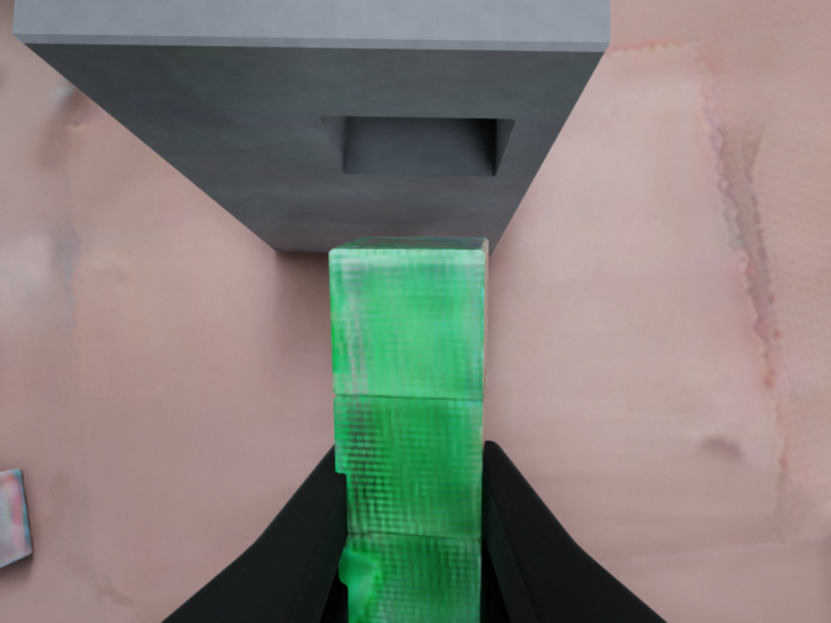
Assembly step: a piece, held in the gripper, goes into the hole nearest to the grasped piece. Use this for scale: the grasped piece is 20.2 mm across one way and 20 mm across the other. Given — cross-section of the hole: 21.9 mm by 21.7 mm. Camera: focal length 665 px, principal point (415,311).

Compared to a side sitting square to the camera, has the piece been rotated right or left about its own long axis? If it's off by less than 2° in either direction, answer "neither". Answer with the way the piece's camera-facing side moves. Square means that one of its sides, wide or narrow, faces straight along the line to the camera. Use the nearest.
left
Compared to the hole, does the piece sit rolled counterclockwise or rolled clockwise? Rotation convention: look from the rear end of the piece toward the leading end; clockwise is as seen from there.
counterclockwise
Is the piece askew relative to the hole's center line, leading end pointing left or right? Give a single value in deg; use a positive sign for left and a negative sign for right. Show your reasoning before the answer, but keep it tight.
Leading end at (415,242)
50 mm back along its center line: (417,562)
If it were straight, that would be at (406,607)
The difference has a component of 10.0 px right
At about 6.87 px/mm, that's 10.0 / 6.87 = 1.5 mm
Its rear end leans asin(1.5 / 50) = 2° that way, so its leading end points left
Answer: 2
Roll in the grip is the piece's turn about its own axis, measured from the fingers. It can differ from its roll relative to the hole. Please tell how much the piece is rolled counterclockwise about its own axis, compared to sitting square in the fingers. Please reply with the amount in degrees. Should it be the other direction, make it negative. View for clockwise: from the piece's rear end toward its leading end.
7
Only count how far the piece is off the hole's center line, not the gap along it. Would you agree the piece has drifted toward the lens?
No
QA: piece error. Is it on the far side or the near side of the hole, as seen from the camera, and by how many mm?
Far side, 10.3 mm
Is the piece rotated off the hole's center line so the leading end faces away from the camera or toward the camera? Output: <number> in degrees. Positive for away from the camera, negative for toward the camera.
-16
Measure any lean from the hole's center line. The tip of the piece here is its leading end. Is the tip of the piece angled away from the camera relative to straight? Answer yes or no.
no
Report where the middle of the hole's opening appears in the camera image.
(418,150)
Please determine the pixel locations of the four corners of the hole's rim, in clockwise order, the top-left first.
(319,115), (516,119), (495,176), (343,173)
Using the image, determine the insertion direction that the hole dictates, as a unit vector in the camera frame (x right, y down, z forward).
[0.02, -1.00, 0.09]
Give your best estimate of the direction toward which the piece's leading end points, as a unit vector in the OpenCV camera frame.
[-0.01, -0.98, -0.19]
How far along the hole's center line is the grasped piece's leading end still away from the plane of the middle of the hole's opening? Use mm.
10.0 mm
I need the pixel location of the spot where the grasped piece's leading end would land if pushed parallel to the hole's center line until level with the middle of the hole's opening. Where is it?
(416,174)
